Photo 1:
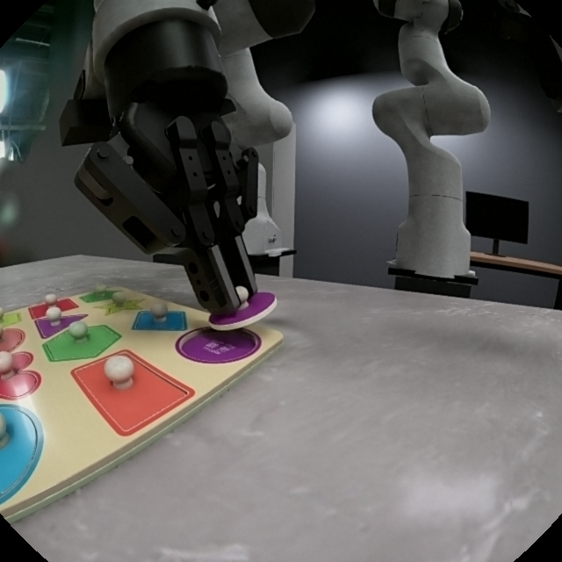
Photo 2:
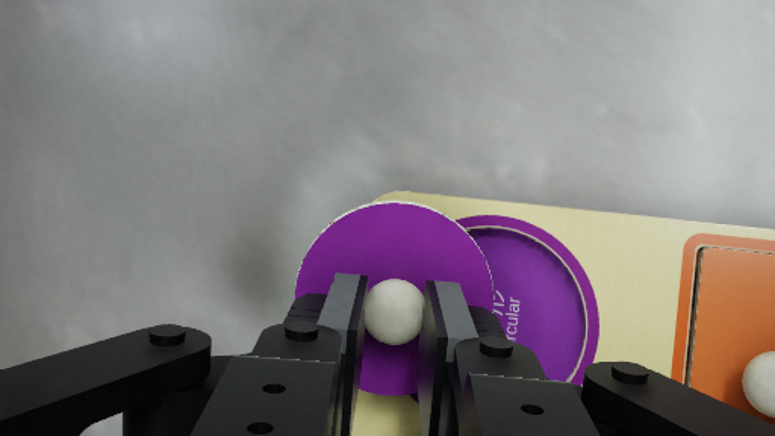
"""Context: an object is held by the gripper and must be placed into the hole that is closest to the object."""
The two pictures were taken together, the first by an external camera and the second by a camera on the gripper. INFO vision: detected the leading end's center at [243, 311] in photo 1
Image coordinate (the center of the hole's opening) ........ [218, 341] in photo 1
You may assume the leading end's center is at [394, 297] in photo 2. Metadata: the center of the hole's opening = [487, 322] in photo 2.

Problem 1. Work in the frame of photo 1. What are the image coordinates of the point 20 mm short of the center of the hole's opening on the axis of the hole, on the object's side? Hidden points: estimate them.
[216, 308]
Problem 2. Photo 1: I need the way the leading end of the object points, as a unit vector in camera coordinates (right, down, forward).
[0.28, 0.92, 0.28]
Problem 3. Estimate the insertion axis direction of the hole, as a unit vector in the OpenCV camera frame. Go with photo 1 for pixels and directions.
[-0.02, 0.98, 0.20]
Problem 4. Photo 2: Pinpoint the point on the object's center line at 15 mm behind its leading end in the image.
[394, 317]
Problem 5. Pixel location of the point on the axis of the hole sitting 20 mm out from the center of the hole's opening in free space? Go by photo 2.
[481, 327]
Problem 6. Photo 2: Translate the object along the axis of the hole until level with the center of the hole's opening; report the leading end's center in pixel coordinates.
[404, 296]
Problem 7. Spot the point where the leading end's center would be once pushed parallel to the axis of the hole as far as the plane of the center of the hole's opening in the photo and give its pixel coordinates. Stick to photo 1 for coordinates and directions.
[243, 331]
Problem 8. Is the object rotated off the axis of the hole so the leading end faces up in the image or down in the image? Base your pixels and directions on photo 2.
Up
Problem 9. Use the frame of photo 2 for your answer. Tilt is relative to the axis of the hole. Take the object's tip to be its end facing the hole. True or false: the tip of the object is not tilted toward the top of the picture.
False
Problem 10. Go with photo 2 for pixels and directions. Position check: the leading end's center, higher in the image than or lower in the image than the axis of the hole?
Higher
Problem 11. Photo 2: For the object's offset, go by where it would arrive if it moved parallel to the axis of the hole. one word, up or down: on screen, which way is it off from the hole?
up
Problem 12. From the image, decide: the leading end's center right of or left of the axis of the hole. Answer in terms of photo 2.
Left
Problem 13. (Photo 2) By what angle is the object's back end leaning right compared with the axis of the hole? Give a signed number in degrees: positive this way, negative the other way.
11.0
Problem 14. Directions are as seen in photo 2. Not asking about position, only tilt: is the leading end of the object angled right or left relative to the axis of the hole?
Left
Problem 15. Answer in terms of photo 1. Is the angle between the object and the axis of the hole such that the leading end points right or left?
Right
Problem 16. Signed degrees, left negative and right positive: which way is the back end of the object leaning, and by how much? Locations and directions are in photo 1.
-18.4°
